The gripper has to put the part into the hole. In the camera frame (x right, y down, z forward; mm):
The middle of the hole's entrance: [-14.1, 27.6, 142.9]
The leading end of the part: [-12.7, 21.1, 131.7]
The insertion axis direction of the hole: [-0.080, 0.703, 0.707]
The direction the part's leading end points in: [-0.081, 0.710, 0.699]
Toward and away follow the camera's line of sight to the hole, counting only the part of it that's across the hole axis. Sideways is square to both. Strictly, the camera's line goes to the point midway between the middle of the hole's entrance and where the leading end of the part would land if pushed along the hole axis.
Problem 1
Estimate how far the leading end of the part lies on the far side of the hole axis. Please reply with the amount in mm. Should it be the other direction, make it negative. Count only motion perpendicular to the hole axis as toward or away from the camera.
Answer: -3.4

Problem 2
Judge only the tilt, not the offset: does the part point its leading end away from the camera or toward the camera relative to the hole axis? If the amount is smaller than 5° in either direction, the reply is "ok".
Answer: ok

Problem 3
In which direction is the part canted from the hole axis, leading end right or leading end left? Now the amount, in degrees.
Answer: 0°
